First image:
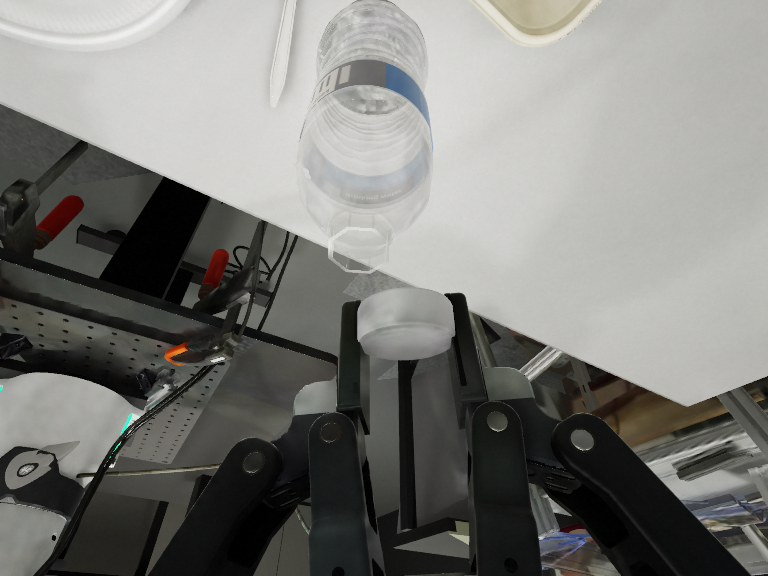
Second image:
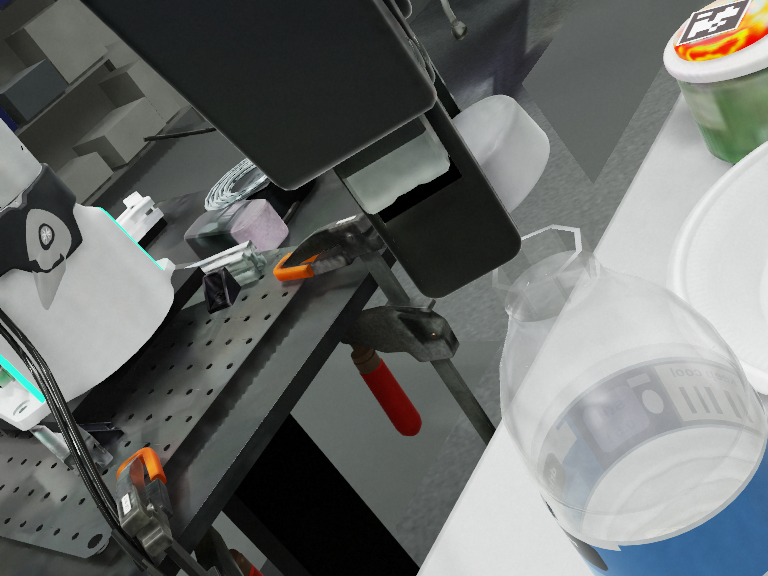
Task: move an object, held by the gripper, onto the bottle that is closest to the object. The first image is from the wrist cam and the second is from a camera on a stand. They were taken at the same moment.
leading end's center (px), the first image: [404, 308]
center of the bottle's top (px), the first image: [360, 251]
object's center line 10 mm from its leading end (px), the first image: [406, 338]
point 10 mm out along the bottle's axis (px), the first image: [358, 271]
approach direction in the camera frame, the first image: [0.01, -0.75, 0.67]
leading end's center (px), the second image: [493, 187]
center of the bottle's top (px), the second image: [535, 258]
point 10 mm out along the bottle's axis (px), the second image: [516, 225]
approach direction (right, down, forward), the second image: [0.51, 0.73, 0.46]
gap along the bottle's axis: 29.0 mm
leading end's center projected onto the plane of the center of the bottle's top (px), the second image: [554, 289]
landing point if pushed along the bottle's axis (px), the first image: [402, 246]
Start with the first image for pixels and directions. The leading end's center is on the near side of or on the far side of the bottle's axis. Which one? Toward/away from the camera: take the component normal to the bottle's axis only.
near side
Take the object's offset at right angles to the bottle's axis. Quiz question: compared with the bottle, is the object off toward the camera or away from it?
Toward it
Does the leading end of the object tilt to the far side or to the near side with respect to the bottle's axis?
near side
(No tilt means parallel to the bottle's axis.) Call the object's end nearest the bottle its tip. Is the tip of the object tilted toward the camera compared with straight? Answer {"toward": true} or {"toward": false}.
{"toward": true}
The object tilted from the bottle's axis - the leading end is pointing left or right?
left
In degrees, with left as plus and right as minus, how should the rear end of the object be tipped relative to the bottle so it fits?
+2°
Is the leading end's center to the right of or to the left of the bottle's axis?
right
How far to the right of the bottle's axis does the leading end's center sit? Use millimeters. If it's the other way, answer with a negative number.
15.4
